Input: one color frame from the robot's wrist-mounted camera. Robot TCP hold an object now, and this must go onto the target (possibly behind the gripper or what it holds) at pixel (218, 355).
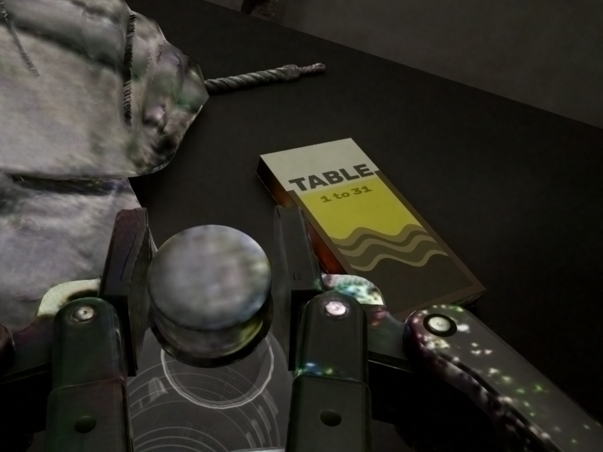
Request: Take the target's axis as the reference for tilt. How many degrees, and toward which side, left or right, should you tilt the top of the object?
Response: 8 degrees, right

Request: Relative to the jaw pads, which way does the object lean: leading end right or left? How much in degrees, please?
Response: 0 deg

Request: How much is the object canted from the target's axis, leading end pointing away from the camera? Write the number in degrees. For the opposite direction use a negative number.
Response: 11

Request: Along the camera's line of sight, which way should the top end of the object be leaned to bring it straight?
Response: Away from the camera

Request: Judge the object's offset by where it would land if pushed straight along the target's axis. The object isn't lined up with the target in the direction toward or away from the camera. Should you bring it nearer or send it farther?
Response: Farther

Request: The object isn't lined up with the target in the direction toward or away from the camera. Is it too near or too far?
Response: Too near
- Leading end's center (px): [211, 310]
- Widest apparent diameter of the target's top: 126 px
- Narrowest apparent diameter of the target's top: 109 px
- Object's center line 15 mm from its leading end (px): [209, 280]
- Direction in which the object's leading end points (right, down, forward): [-0.02, 0.59, 0.80]
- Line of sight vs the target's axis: 33 deg
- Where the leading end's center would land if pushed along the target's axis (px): [198, 360]
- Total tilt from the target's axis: 13 deg
